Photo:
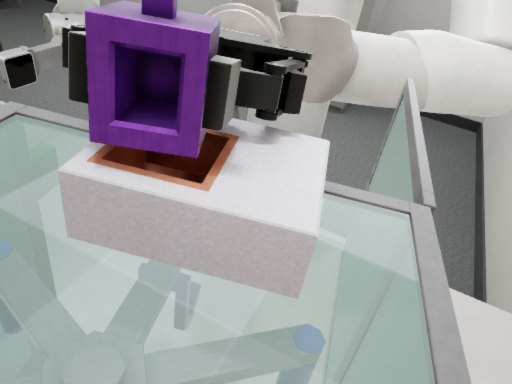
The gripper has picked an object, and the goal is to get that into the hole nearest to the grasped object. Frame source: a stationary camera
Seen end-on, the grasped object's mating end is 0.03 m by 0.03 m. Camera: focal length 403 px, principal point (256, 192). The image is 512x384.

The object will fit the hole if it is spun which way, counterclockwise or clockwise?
clockwise
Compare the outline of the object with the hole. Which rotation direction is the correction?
Clockwise
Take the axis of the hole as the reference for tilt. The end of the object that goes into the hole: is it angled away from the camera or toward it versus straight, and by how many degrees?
Toward the camera, 5.2°
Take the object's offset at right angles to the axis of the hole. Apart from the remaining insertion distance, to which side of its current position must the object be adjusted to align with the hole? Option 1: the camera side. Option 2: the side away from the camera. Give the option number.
1
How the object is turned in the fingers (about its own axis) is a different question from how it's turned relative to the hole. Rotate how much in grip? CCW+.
-6.7°
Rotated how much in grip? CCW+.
+6.7°
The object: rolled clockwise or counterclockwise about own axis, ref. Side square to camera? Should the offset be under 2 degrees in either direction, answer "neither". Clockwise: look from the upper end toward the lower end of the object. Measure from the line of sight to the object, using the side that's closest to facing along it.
Clockwise
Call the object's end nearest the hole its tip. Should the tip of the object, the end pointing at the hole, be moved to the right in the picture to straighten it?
Yes
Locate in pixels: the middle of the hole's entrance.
(170, 147)
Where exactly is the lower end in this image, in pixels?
(155, 131)
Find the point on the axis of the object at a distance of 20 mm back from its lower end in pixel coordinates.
(159, 66)
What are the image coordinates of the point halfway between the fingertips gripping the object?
(149, 80)
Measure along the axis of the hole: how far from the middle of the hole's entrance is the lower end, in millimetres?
4.7 mm
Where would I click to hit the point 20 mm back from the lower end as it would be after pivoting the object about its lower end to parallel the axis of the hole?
(156, 68)
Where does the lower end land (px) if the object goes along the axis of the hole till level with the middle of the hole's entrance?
(155, 144)
